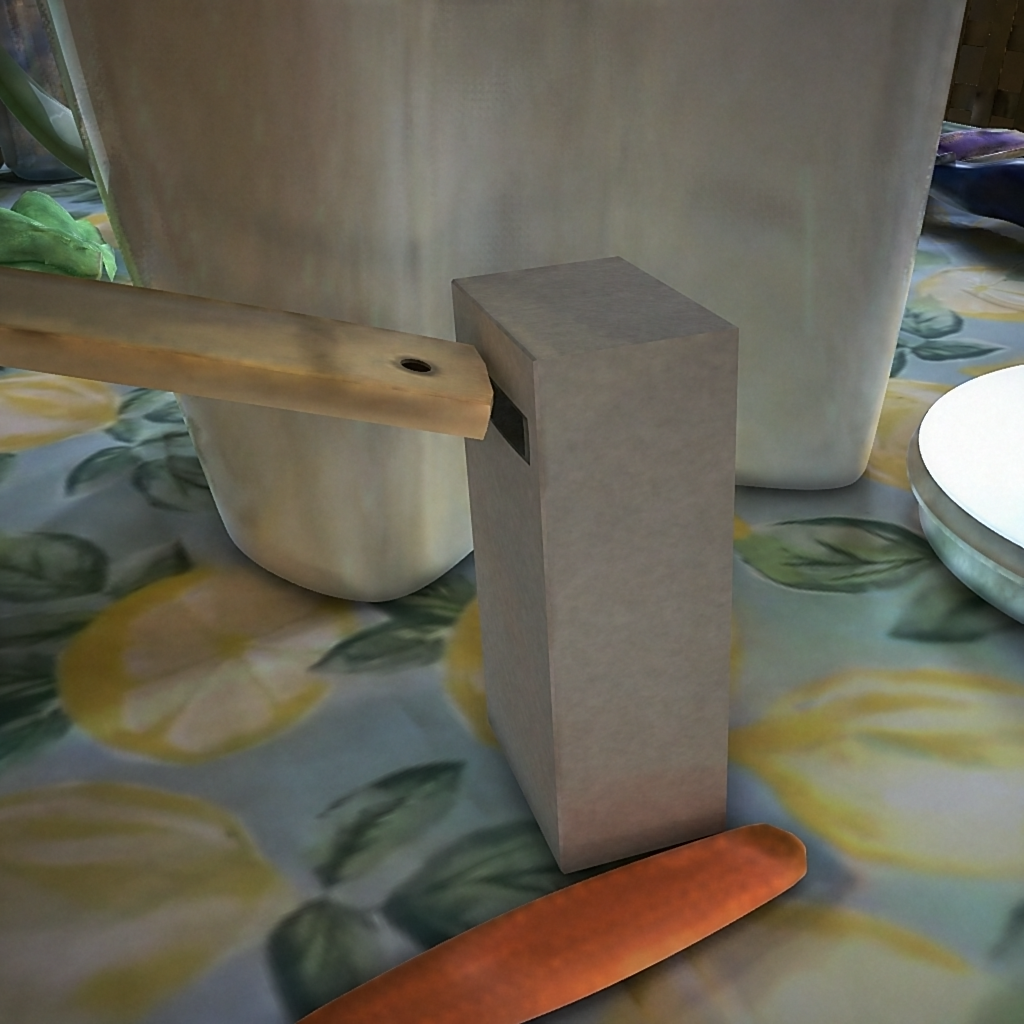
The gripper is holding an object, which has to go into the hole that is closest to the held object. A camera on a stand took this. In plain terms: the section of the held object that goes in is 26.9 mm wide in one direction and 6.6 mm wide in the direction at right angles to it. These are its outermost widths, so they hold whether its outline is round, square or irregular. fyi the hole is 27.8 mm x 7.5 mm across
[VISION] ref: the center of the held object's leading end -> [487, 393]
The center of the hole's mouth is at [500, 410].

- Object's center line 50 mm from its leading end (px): [177, 341]
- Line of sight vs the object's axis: 78.9°
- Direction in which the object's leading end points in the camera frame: [0.96, 0.14, 0.23]
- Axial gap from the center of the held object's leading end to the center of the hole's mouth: 2.8 mm
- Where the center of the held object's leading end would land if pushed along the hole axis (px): [504, 390]
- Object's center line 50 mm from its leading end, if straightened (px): [180, 443]
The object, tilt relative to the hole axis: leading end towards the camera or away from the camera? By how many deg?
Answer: Towards, 1.6°
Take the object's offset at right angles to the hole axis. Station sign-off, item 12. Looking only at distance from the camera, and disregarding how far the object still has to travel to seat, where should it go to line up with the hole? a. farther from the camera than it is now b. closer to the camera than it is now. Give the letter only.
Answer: a
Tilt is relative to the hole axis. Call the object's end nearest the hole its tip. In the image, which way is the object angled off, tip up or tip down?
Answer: Tip down
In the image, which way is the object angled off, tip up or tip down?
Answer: Tip down
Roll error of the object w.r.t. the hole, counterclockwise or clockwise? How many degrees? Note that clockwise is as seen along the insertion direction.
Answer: Clockwise, 4.9°
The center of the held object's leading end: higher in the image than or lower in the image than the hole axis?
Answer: Higher
